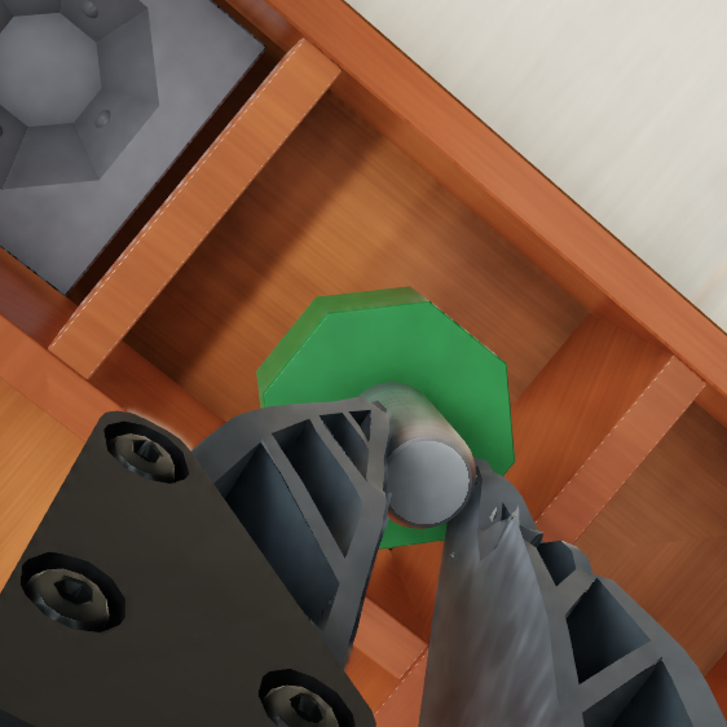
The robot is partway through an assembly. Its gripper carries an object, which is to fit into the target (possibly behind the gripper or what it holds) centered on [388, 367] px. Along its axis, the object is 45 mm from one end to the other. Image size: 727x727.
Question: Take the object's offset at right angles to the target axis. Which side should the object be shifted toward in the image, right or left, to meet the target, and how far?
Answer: Right, 2 mm

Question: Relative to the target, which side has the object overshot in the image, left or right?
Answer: Left

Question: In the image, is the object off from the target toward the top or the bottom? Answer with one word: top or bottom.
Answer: bottom
